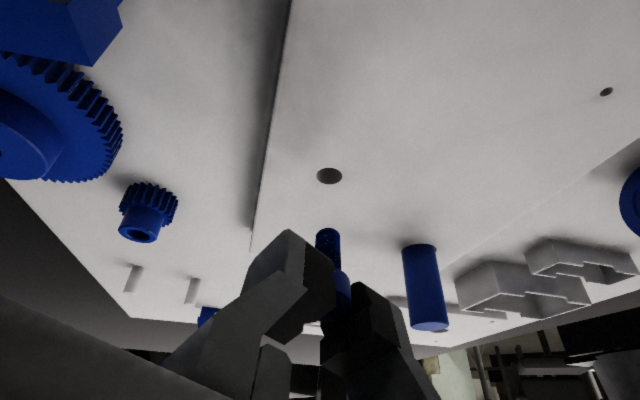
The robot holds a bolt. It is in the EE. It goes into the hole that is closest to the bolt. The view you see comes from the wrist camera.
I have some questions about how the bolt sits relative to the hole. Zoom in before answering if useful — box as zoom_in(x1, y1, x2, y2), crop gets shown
zoom_in(250, 140, 410, 300)
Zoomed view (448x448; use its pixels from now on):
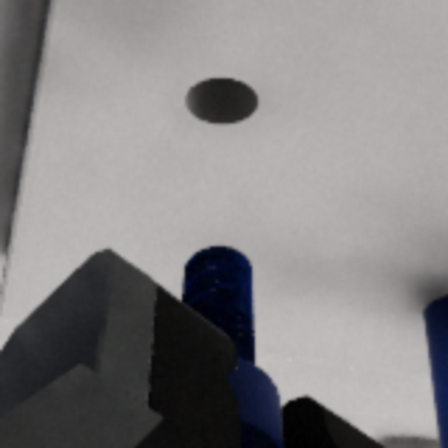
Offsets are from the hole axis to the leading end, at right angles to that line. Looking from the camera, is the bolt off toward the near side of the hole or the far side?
Far side
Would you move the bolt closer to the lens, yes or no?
Yes
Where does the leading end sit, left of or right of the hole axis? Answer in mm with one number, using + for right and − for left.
0.1
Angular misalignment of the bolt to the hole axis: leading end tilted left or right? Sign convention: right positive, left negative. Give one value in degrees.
0
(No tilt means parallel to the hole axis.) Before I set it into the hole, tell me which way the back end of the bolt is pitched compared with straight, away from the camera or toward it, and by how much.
Toward the camera by 23°
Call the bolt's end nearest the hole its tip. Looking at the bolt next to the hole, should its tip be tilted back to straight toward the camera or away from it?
Its tip should be tilted back toward the camera.
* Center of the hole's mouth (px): [221, 102]
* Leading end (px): [218, 271]
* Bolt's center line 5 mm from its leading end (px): [217, 299]
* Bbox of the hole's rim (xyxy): [185, 78, 257, 124]
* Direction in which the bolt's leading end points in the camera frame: [0.03, -0.52, 0.85]
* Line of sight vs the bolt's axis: 38 degrees
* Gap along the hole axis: 20.8 mm
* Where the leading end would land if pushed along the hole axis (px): [221, 131]
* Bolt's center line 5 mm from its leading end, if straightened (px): [217, 310]
